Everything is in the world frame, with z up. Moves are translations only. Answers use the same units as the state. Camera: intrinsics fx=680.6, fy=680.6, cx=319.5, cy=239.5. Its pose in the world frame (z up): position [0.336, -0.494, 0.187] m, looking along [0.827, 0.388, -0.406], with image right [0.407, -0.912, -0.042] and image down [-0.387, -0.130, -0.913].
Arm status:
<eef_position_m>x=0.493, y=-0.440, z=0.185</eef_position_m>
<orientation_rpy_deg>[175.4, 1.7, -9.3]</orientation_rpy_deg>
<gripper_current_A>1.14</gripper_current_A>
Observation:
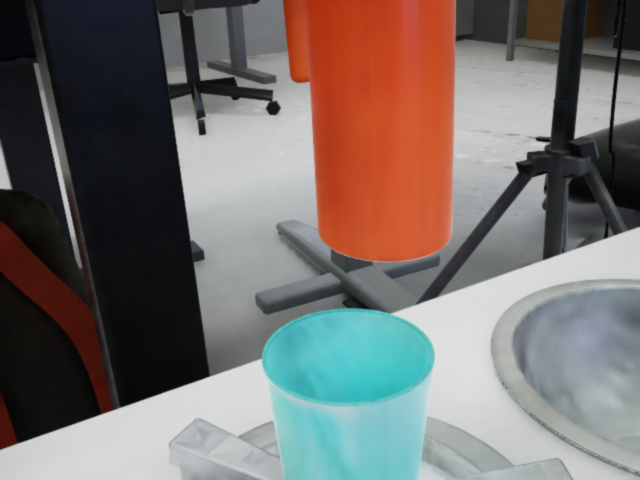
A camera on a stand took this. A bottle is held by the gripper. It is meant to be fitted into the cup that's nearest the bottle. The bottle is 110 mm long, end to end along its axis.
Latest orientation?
[175.4, 1.7, -9.3]
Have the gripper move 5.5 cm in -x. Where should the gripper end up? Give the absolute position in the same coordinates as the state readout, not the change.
x=0.438, y=-0.440, z=0.185
